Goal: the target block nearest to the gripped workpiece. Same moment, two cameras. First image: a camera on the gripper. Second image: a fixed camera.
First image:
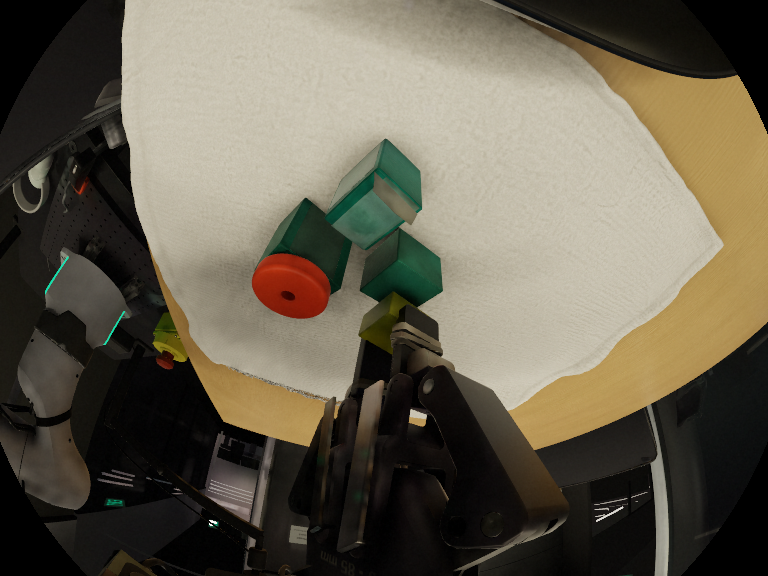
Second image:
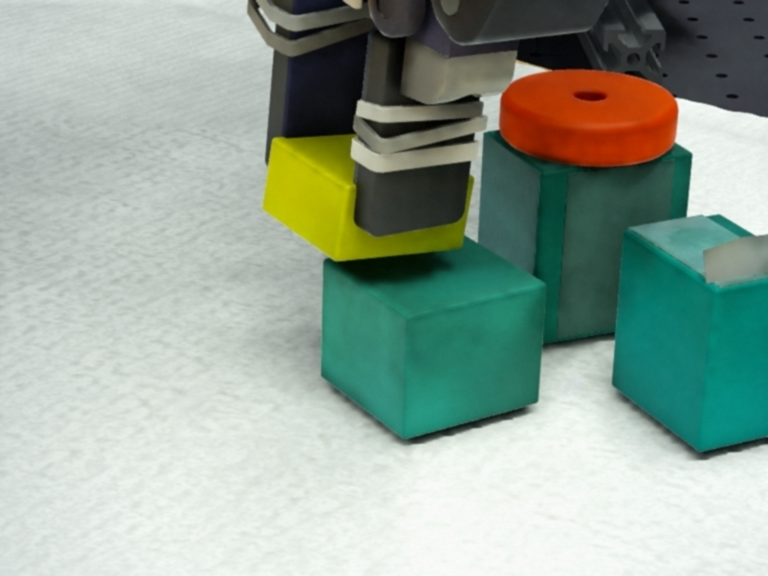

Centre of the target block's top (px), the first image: x=400, y=291
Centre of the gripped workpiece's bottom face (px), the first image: x=398, y=317
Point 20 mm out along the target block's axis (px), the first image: x=398, y=323
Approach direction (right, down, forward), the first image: [0.08, -0.75, 0.66]
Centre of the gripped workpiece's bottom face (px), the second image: x=361, y=230
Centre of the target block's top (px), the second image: x=433, y=270
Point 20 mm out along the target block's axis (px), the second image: x=438, y=171
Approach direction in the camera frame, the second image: [-0.03, 0.91, 0.40]
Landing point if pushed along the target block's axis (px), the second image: x=360, y=258
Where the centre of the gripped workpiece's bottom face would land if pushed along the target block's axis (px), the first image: x=399, y=309

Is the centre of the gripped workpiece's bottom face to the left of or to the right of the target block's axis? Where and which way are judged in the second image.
Left

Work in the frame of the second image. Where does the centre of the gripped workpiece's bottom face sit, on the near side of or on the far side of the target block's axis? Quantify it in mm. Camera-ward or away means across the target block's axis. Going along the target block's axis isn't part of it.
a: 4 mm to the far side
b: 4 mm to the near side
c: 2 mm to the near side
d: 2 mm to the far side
a

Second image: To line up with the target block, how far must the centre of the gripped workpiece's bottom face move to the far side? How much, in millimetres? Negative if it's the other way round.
-4

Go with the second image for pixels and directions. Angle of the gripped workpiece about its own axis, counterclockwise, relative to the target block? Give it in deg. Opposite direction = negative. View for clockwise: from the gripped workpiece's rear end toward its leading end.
+2

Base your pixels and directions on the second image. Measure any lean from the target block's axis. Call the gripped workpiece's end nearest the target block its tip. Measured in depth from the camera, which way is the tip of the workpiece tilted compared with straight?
Toward the camera

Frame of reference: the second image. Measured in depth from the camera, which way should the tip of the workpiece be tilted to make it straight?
Away from the camera

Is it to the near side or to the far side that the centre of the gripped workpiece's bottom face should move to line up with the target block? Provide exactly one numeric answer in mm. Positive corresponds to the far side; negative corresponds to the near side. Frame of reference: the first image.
-15

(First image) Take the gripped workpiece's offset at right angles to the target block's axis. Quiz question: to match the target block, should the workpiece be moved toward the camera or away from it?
Toward it
